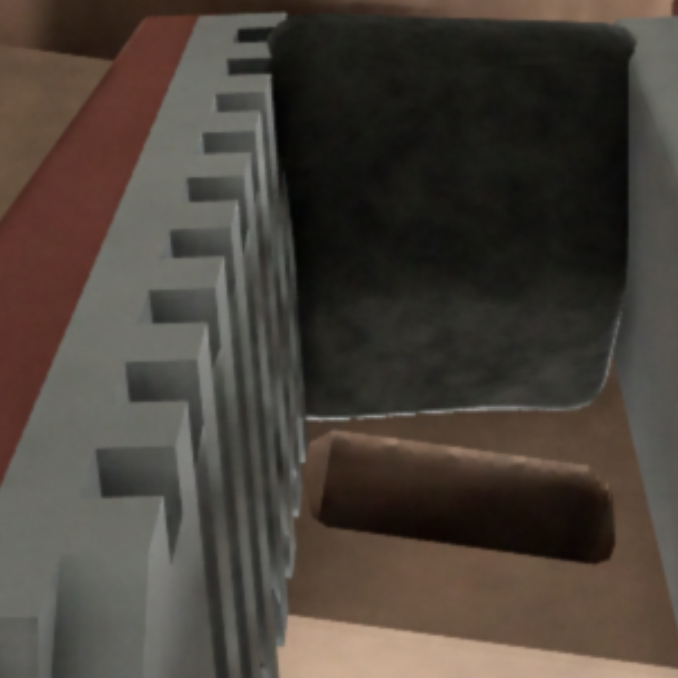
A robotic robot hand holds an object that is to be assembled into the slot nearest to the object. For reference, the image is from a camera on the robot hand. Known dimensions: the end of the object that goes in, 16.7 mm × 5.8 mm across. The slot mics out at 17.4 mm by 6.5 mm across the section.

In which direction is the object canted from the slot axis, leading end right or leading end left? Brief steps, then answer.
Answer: Leading end at (443, 396)
20 mm back along its center line: (464, 59)
If it were straight, that would be at (513, 87)
The difference has a component of 55.5 px left
At about 23.45 px/mm, that's 55.5 / 23.45 = 2.4 mm
Its rear end leans asin(2.4 / 20) = 7° that way, so its leading end points right
Answer: right
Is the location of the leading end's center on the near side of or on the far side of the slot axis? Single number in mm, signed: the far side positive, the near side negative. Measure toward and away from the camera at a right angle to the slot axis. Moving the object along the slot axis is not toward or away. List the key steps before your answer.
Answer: Leading end at (443, 396), slot at (459, 495)
Gap along the axis ≈ 10.8 mm
Pushed straight in, it lands at (413, 527)
Its miss has a component of 43.4 px to the near side
Scale that way ≈ 15.31 px/mm
Offset = 43.4 / 15.31 = 2.8 mm
Answer: -2.8
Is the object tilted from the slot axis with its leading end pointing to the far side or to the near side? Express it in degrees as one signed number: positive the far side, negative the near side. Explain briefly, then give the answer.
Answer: Leading end at (443, 396)
20 mm back along its center line: (464, 59)
If it were straight, that would be at (513, 87)
The difference has a component of 19.1 px to the far side
At about 14.19 px/mm, that's 19.1 / 14.19 = 1.3 mm
Its rear end leans asin(1.3 / 20) = 4° that way, so its leading end points to the near side
Answer: -4
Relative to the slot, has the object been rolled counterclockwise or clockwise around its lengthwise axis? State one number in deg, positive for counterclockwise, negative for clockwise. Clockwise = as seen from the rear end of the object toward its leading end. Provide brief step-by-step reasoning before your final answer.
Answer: Across its leading end, its midline runs from (286, 394) to (599, 399)
Matched to the slot, that would run from (287, 386) to (600, 407)
So it's rolled about 4° counterclockwise
Answer: 4
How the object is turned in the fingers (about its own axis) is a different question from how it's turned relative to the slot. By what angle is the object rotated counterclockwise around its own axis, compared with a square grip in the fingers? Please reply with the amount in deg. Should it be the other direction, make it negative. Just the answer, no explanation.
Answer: 1
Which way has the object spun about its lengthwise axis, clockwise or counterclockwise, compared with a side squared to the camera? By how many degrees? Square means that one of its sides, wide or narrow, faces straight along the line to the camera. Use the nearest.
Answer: counterclockwise, 5°
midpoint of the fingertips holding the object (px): (453, 197)
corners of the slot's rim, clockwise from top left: (311, 426), (611, 468), (617, 568), (298, 523)
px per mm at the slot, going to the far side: 14.9
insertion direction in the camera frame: [-0.12, 0.80, 0.58]
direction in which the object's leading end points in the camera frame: [-0.02, 0.86, 0.51]
